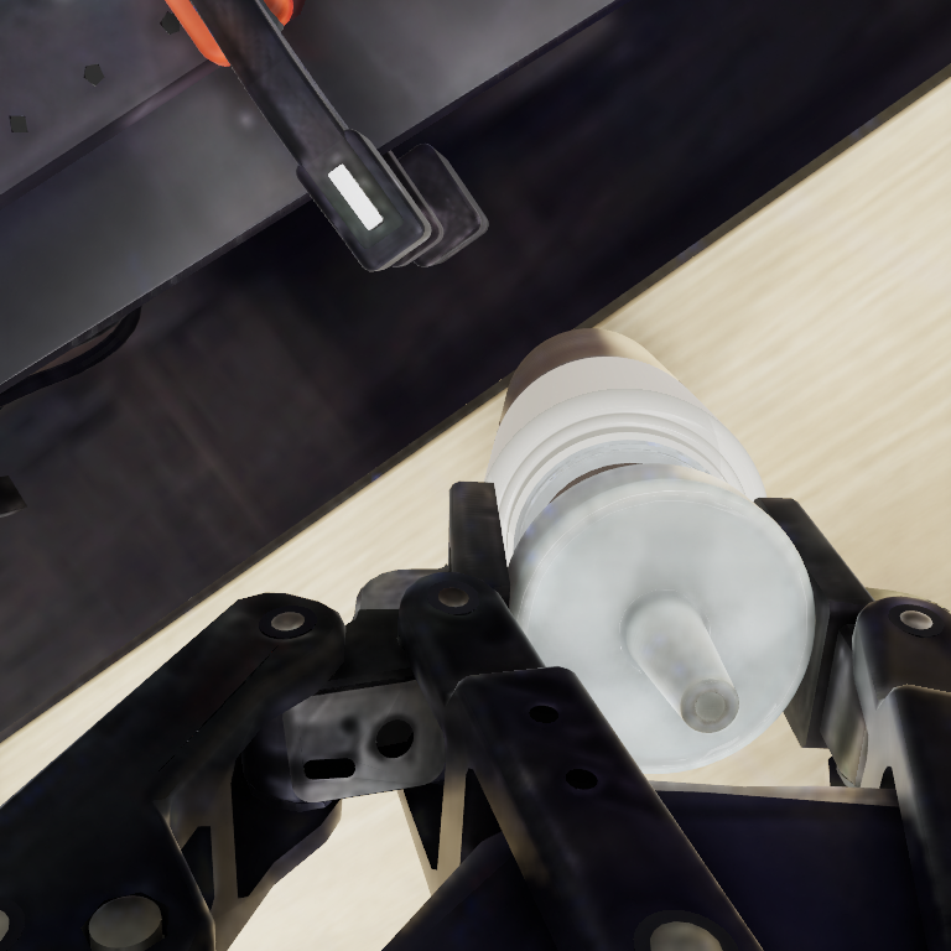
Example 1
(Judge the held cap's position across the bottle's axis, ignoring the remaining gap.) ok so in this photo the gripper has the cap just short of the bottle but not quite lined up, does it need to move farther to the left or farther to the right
farther to the left
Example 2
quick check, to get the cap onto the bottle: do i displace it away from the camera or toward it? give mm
toward the camera, 1.5 mm
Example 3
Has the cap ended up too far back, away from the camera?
Yes
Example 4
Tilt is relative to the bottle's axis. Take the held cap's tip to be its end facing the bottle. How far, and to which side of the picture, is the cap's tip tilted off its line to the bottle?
6° to the left
